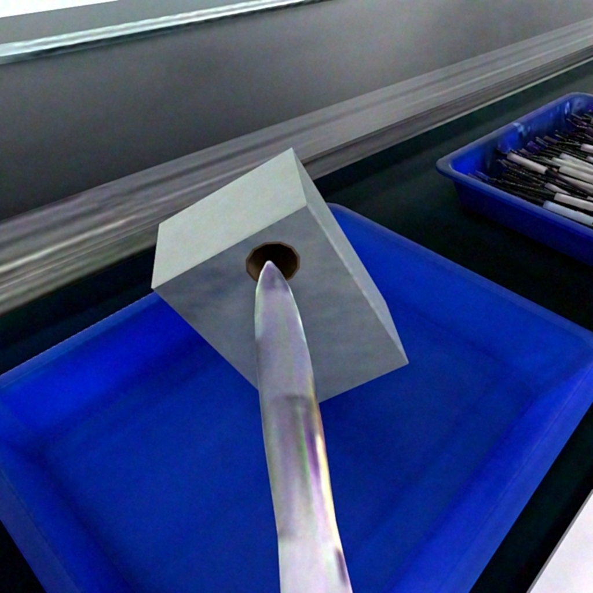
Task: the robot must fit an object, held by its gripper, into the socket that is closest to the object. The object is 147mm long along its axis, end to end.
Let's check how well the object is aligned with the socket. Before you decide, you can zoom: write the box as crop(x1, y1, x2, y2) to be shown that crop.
crop(170, 200, 340, 370)
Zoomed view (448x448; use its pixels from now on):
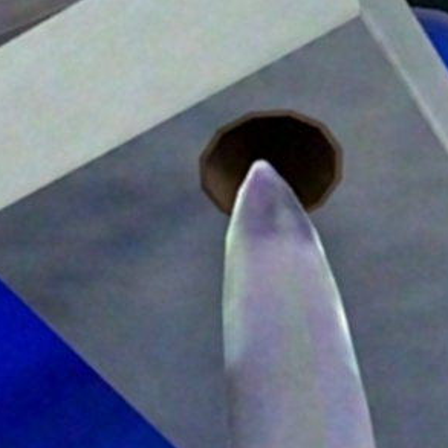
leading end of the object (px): (260, 167)
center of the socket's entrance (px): (271, 169)
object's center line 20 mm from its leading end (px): (275, 272)
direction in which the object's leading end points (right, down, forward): [-0.12, -0.64, 0.76]
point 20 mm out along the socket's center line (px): (287, 274)
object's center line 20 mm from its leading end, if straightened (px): (276, 275)
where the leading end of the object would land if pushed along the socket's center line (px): (258, 152)
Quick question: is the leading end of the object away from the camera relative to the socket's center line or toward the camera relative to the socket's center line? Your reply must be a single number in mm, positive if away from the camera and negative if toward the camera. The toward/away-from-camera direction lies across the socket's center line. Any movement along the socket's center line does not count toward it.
-3
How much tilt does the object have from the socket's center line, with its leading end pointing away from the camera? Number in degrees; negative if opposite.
1
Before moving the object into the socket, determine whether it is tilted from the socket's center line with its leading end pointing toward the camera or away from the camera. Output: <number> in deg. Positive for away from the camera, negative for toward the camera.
1
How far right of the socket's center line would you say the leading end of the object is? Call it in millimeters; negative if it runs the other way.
-1
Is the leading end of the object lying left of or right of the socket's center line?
left
